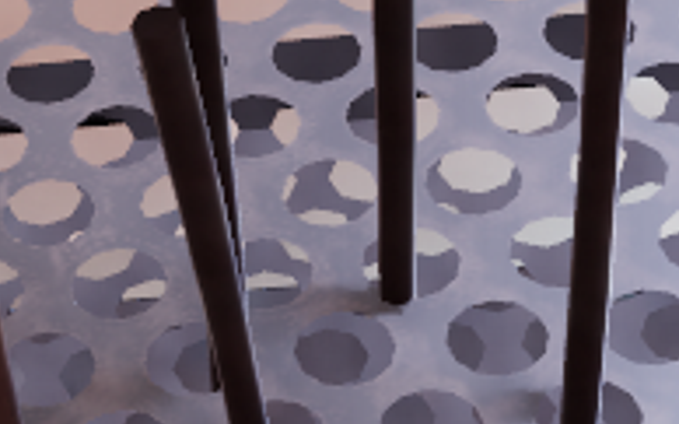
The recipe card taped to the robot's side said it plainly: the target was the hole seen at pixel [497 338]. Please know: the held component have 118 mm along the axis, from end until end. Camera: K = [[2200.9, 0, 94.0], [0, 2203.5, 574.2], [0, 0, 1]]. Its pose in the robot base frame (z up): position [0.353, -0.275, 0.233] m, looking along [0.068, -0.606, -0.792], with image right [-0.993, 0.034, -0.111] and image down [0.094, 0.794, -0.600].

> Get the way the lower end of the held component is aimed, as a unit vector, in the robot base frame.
[-0.04, 0.04, -1.00]

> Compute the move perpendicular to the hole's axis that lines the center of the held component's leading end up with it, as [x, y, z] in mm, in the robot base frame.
[-7.2, 5.1, 0.0]

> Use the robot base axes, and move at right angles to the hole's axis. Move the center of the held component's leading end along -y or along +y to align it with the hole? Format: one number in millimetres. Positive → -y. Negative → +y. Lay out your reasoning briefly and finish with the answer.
Move right ≈ 7.9 mm, along [-0.99, 0.15, 0.00]
Move to the far side ≈ -4.0 mm, along [-0.15, -0.99, 0.00]
y: 7.9 × 0.15 + -4.0 × -0.99 = 5.1 mm
Answer: -5.1

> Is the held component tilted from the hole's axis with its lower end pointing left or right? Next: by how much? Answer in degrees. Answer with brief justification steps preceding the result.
Lower end at (397, 293)
20 mm back along its center line: (383, 96)
If it were straight, that would be at (397, 102)
The difference has a component of 13.6 px left
At about 13.75 px/mm, that's 13.6 / 13.75 = 1.0 mm
Its top leans asin(1.0 / 20) = 3° that way, so its lower end points right
Answer: right, 3°

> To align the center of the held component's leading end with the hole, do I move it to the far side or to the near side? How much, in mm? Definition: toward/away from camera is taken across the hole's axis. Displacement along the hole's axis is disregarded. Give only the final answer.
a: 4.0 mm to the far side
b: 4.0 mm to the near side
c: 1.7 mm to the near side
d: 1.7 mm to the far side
b

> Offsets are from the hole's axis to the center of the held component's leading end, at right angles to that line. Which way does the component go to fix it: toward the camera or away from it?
Toward the camera, 4.0 mm.

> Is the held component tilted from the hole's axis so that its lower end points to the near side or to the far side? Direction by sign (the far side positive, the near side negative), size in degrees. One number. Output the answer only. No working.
-2

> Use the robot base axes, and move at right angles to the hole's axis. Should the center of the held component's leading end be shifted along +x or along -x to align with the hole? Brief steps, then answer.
Move right ≈ 7.9 mm, along [-0.99, 0.15, 0.00]
Move to the far side ≈ -4.0 mm, along [-0.15, -0.99, 0.00]
x: 7.9 × -0.99 + -4.0 × -0.15 = -7.2 mm
Answer: -x
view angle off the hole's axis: 43°
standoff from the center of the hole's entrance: 0.8 mm
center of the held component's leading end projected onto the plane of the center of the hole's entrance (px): (397, 300)
